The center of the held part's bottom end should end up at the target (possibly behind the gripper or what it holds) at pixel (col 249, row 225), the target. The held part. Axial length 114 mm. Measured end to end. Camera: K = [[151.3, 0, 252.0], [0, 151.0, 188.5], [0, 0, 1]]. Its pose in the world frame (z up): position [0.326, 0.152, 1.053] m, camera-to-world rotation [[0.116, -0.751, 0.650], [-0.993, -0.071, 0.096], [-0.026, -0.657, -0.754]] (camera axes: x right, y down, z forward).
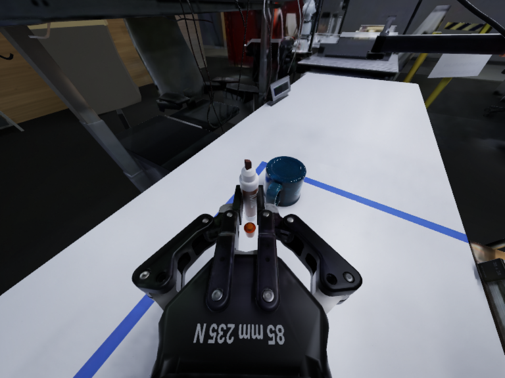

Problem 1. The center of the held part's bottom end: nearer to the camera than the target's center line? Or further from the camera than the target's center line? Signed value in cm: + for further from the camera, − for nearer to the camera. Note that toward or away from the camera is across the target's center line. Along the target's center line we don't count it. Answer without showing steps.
-0.1

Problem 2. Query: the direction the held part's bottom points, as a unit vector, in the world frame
[0.17, 0.03, -0.99]

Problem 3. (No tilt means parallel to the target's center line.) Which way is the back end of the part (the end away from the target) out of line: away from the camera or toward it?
Toward it

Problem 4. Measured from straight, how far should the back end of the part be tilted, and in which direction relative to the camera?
10°, away from the camera
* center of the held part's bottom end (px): [250, 215]
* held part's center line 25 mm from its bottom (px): [250, 208]
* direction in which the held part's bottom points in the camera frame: [0.01, 0.52, 0.86]
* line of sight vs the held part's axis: 21°
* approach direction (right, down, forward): [0.03, 0.66, 0.75]

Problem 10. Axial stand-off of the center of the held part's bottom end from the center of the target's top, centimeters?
Hard to tell from this far: roughly 2.5 to 5 cm. A closer look would help.
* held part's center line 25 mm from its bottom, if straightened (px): [250, 205]
